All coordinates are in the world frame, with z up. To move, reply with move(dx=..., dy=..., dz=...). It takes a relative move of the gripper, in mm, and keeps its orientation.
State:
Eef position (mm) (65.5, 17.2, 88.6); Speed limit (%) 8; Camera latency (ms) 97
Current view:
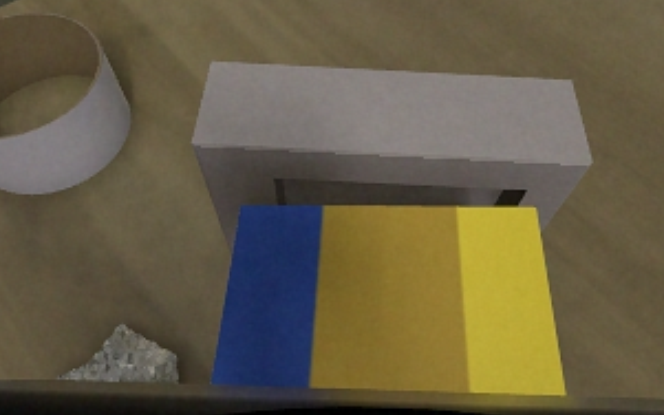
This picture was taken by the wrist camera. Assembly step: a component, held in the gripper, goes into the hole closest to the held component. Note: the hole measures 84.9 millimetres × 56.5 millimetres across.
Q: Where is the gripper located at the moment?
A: (65.5, 17.2, 88.6)
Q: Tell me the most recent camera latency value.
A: 97 ms
